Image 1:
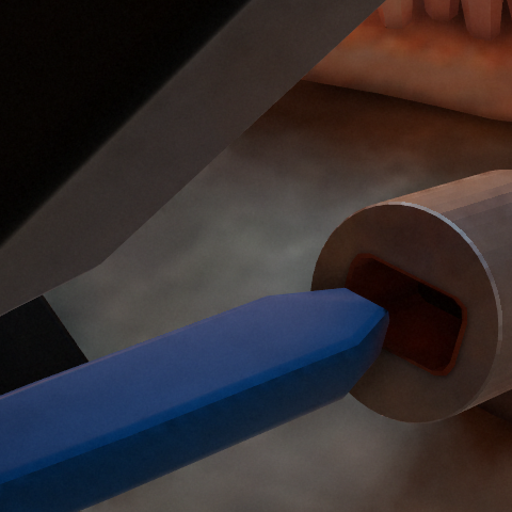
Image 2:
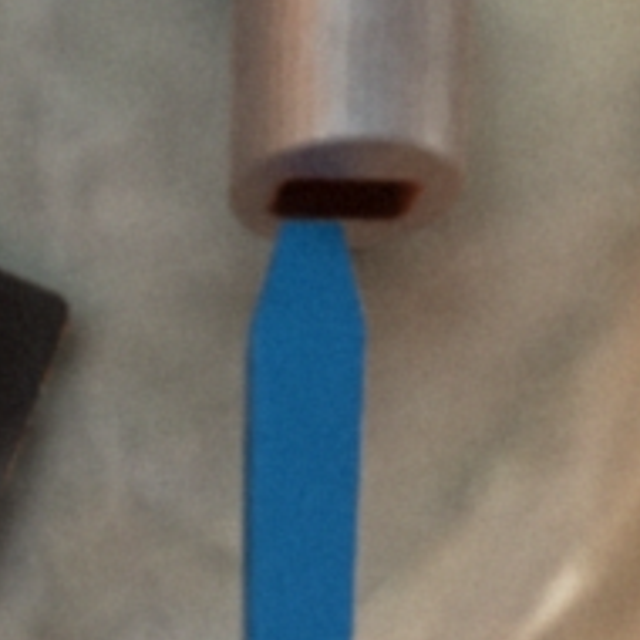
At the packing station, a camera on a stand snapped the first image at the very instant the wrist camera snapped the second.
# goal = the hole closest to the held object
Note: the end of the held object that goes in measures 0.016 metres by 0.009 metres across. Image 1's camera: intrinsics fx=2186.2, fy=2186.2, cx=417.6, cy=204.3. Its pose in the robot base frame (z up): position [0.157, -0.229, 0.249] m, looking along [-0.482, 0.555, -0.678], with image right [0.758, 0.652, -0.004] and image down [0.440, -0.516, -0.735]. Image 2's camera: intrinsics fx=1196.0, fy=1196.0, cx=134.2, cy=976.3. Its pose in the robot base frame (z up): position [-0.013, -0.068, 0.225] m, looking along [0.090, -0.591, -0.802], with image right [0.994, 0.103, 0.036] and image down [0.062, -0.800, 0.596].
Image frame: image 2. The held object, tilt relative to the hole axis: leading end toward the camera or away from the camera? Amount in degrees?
Toward, 1°
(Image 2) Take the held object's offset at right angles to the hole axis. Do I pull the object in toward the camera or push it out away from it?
Pull it in toward the camera, 2 mm.
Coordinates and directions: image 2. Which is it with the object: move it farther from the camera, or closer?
Move it closer to the camera, 2 mm.
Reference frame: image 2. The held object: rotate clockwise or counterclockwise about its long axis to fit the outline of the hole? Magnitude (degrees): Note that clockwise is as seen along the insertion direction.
Counterclockwise, 1°
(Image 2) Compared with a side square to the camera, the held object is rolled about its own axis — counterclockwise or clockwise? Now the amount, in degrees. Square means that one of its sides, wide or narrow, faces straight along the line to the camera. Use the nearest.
Clockwise, 10°
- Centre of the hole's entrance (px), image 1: [401, 314]
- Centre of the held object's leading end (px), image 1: [360, 324]
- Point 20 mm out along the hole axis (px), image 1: [316, 345]
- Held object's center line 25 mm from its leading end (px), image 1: [249, 369]
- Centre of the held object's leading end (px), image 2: [307, 230]
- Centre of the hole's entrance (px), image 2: [343, 199]
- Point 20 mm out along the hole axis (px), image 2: [338, 364]
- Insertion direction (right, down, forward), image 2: [0.01, -0.99, -0.17]
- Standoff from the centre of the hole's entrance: 3 mm
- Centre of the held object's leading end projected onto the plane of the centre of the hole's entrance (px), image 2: [308, 209]
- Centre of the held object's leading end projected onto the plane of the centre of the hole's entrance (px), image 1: [371, 320]
